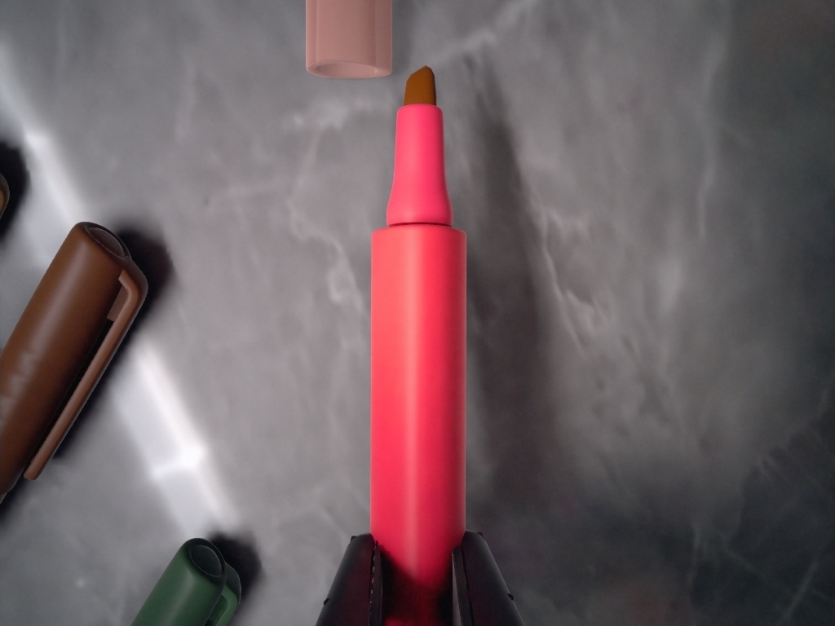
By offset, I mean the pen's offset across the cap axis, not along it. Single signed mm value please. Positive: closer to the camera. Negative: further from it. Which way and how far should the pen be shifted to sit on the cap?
-14
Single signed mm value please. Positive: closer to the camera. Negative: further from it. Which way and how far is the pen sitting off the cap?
14
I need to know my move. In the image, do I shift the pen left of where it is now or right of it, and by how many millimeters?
Left of it, 13 mm
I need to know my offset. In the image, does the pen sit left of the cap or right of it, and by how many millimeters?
Right of it, 13 mm
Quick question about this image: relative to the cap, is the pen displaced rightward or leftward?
It's displaced rightward.
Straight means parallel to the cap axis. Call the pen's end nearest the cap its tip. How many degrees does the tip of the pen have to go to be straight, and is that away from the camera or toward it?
10°, toward the camera
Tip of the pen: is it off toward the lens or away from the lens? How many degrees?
Away from the lens, 10°
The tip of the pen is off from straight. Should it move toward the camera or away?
toward
